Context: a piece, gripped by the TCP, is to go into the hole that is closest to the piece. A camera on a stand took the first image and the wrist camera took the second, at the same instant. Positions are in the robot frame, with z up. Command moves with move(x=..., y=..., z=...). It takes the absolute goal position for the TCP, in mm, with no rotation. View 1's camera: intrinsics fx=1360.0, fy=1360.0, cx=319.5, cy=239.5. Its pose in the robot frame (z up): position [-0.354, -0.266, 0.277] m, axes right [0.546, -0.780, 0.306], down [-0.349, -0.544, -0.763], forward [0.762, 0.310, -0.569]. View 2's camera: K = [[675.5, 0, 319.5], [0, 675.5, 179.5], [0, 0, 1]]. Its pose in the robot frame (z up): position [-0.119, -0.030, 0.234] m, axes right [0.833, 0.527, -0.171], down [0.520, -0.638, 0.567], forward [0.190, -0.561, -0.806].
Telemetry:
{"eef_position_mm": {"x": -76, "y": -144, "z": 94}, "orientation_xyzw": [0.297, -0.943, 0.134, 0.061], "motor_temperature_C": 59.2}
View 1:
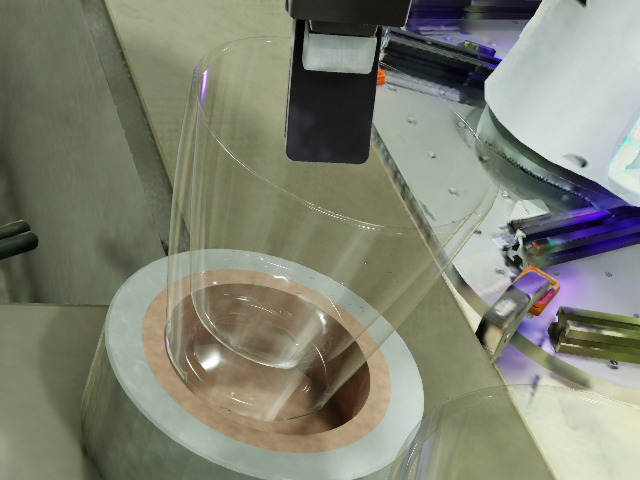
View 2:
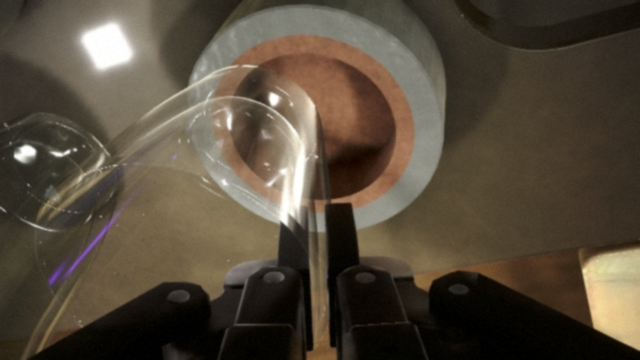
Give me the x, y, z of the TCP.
{"x": -76, "y": -144, "z": 94}
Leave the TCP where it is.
move(x=-76, y=-144, z=94)
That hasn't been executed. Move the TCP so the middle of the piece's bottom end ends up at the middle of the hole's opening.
move(x=-58, y=-141, z=83)
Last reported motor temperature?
59.2 C
